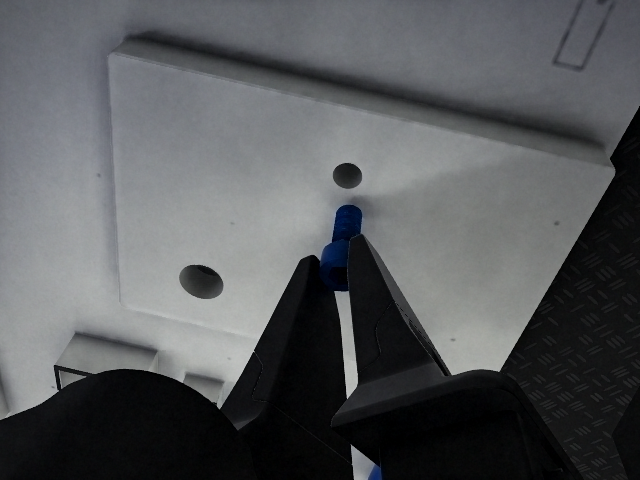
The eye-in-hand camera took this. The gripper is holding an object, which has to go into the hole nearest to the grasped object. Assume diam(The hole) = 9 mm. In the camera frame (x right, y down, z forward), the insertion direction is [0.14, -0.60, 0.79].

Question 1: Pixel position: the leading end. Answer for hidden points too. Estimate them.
[349, 213]
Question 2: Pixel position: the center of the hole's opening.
[347, 176]
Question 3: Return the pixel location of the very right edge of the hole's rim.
[361, 178]
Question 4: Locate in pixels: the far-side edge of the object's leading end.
[347, 224]
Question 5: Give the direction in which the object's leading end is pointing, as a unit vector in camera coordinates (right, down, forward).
[0.12, -0.65, 0.75]
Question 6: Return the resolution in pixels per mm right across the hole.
3.2
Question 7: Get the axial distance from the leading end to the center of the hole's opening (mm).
4.3 mm
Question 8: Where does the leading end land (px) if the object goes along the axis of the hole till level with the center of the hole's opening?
[350, 206]
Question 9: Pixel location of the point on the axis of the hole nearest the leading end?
[346, 183]
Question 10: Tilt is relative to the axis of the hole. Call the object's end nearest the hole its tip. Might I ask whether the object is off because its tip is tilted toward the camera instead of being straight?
Yes
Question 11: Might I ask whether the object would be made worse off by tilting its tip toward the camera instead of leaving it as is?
Yes
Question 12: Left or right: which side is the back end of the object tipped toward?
Right
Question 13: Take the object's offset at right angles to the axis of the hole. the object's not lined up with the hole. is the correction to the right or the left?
to the left
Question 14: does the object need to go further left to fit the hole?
yes
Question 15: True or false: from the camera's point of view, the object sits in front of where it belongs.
False
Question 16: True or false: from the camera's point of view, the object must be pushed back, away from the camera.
False
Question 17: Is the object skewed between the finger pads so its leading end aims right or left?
right
